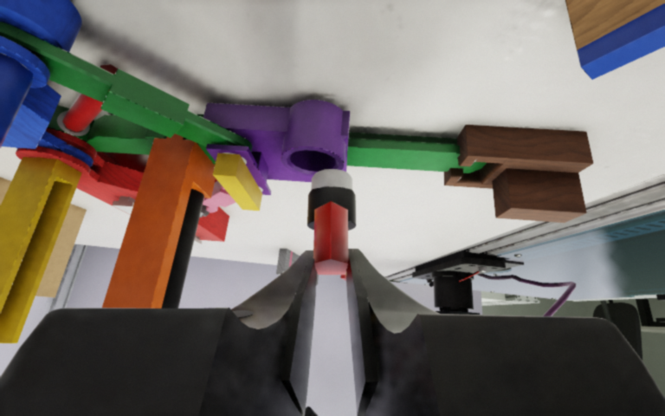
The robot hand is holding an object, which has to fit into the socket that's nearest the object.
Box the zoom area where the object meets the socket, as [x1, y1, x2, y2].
[200, 110, 420, 330]
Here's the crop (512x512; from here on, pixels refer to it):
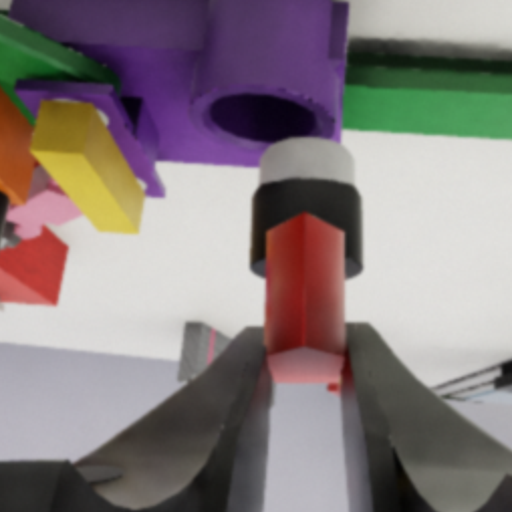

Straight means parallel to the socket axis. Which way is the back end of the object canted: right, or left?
It's canted right.

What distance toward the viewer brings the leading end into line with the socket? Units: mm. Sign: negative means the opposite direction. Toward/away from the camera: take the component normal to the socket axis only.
-4.6

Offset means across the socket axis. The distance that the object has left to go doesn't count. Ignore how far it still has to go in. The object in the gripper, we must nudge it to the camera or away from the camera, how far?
Away from the camera, 4.6 mm.
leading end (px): (307, 155)
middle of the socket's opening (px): (262, 124)
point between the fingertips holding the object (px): (305, 305)
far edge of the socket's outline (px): (261, 149)
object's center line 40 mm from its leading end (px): (305, 335)
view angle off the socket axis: 63°
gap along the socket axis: 8.7 mm
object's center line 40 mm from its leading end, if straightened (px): (291, 334)
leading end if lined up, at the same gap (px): (258, 158)
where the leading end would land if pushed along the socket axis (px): (310, 120)
